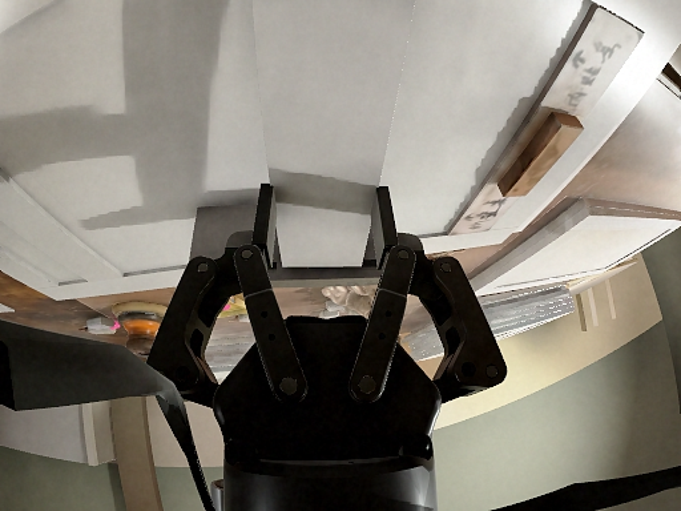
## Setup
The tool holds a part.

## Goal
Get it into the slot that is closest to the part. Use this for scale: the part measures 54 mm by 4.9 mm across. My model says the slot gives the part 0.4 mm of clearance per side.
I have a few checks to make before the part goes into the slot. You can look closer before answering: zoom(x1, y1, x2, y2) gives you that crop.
zoom(110, 0, 490, 380)
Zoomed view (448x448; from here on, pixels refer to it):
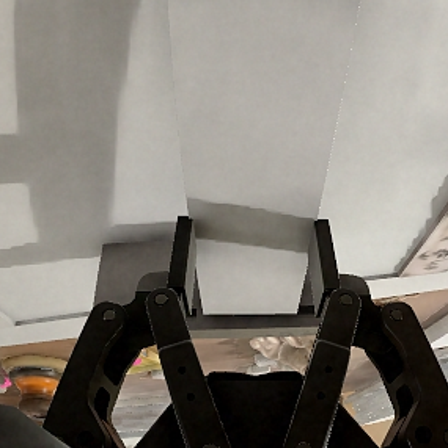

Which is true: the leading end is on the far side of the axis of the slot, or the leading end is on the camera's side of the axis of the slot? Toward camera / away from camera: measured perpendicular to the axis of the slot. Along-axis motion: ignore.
camera's side

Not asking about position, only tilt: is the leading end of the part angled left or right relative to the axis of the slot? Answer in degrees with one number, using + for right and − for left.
1

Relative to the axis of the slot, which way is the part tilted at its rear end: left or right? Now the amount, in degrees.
1° left

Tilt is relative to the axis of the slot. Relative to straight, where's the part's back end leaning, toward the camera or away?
It's leaning away from the camera.

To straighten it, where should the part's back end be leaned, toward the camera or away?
It should be leaned toward the camera.
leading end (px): [250, 310]
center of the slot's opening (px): [279, 310]
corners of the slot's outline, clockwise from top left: [233, 307], [324, 305], [325, 313], [233, 316]
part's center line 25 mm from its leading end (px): [250, 285]
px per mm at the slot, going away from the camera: 1.6
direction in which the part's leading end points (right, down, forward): [-0.06, 0.55, 0.83]
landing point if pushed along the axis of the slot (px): [250, 313]
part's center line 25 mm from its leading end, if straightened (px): [250, 292]
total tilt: 10°
